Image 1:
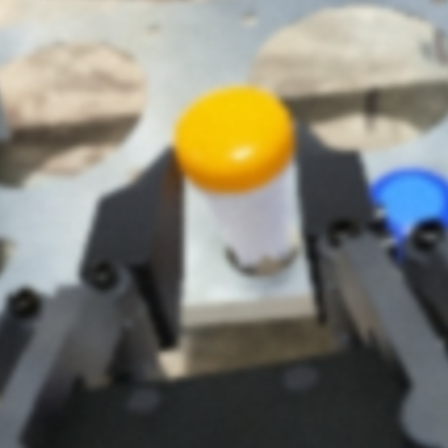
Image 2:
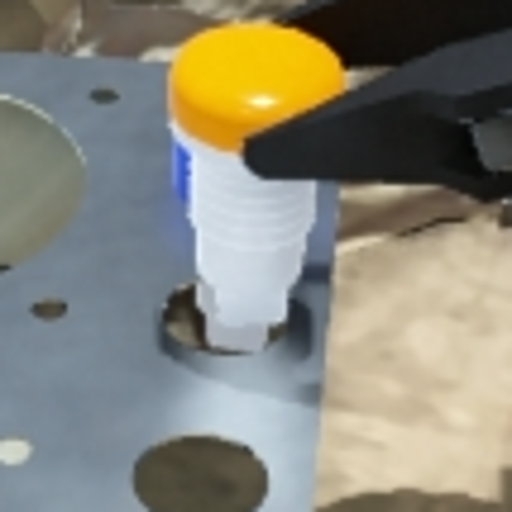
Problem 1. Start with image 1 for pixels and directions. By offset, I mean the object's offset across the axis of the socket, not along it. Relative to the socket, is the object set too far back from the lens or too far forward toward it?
Too far forward toward the lens, 4 mm.
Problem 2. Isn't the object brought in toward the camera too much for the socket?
Yes
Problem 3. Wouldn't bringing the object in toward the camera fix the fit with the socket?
No
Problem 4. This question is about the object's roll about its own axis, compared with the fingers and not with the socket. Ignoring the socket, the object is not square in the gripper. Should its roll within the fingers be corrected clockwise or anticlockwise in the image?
Clockwise
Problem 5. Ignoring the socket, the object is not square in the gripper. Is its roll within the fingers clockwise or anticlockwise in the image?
Anticlockwise
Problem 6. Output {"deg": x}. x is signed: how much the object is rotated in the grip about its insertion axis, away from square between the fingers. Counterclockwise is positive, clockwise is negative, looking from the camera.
{"deg": 8}
